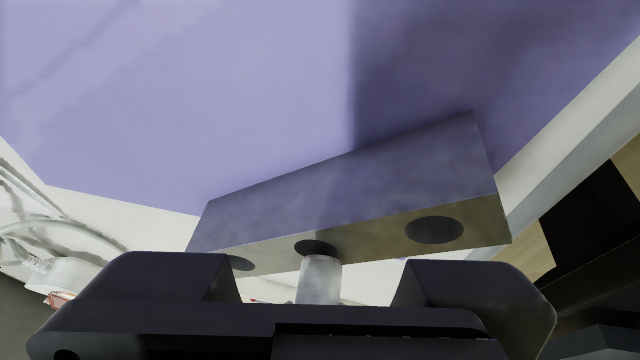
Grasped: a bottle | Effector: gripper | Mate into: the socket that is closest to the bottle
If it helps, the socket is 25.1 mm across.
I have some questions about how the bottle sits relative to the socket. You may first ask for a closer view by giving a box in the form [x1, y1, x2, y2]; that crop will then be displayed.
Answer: [280, 230, 380, 330]
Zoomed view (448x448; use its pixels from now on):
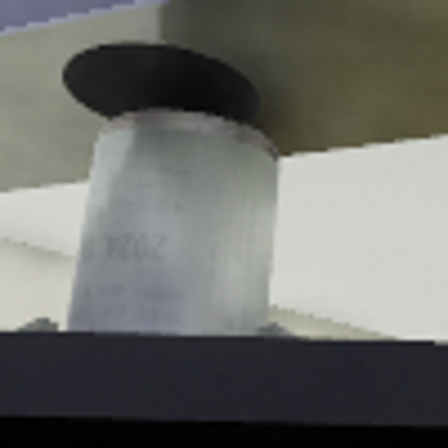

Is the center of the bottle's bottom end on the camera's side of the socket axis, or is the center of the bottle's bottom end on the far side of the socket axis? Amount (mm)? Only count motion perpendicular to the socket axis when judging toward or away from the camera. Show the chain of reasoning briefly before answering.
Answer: Leading end at [190, 137], socket at [160, 91]
Gap along the axis ≈ 1.8 mm
Pushed straight in, it lands at [192, 124]
Its miss has a component of 27.2 px away from the camera
Scale that way ≈ 3.37 px/mm
Offset = 27.2 / 3.37 = 8.1 mm
Answer: Far side, 8.1 mm

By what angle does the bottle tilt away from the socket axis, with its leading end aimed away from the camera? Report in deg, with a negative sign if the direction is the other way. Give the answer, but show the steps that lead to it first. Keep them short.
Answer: If it were straight, the bottle would be seen about 66° from end-on
It's seen about 73° from end-on
Its rear end leans 73 - 66 = 7° away from the camera, so its leading end points towards the camera
Answer: -7
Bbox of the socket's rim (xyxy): [62, 42, 259, 135]
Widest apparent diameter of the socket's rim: 199 px
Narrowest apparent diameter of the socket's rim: 88 px
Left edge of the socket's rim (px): [62, 75]
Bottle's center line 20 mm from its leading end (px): [169, 299]
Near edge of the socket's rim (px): [166, 44]
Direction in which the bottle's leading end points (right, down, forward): [0.13, -0.83, 0.54]
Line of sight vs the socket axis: 65 degrees
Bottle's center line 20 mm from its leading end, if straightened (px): [168, 293]
